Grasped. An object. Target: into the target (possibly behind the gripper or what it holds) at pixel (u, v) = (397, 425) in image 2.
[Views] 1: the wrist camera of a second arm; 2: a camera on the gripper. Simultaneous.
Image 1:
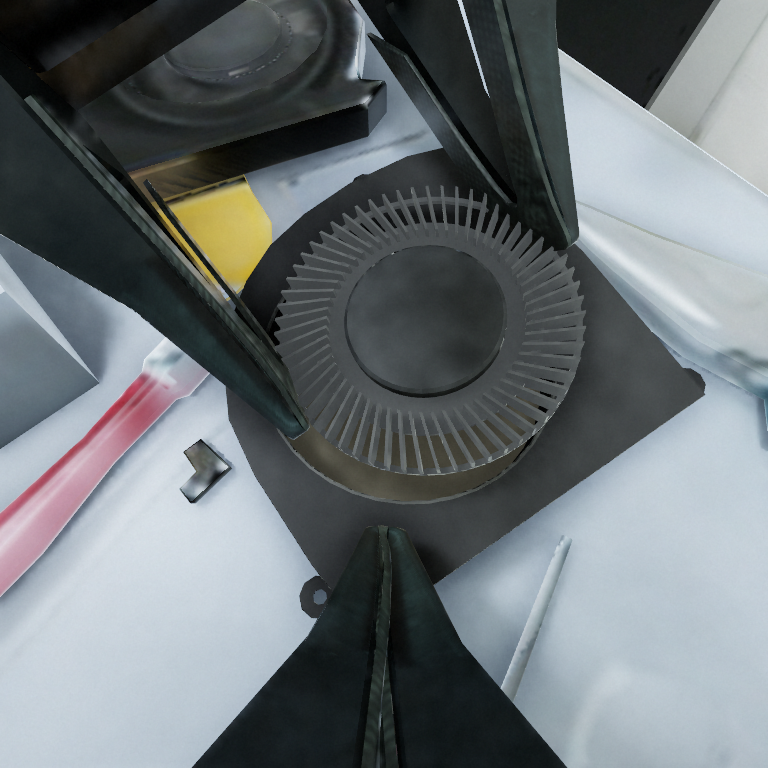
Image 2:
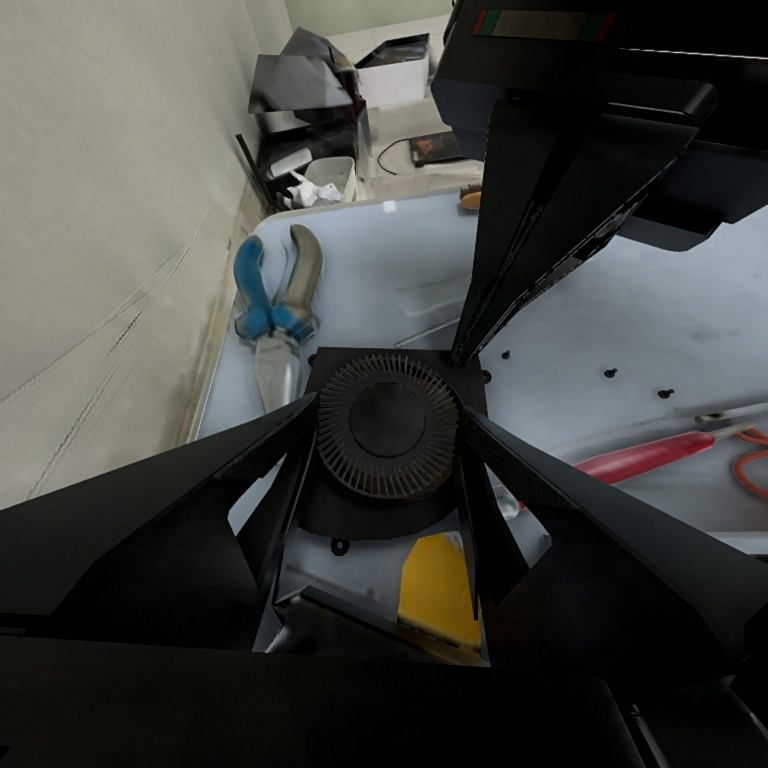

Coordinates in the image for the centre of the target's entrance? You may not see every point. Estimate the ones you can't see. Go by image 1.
(408, 356)
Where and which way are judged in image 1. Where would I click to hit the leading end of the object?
(425, 326)
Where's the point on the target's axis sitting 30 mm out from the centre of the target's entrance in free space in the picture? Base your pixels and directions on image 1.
(415, 274)
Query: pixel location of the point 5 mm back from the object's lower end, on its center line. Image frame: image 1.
(423, 315)
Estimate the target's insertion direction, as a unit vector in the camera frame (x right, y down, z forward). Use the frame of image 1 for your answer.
[0.00, 0.39, 0.92]
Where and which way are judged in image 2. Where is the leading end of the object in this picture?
(386, 420)
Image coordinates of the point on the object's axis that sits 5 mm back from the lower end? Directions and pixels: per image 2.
(387, 417)
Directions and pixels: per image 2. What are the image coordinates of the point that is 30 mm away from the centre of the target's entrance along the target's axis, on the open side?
(392, 401)
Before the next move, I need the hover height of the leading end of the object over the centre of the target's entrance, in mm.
8.1
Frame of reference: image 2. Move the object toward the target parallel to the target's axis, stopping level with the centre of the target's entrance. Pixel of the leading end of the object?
(388, 425)
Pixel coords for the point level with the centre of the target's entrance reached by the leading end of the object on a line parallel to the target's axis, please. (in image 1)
(423, 344)
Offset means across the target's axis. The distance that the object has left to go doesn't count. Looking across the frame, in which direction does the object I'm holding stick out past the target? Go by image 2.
To the left.
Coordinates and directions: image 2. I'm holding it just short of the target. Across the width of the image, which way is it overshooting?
To the left.
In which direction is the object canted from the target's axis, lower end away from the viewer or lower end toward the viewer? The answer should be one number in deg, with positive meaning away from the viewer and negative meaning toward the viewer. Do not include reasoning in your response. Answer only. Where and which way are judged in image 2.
4.5
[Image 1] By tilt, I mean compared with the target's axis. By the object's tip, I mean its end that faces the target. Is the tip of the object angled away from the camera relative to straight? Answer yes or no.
yes
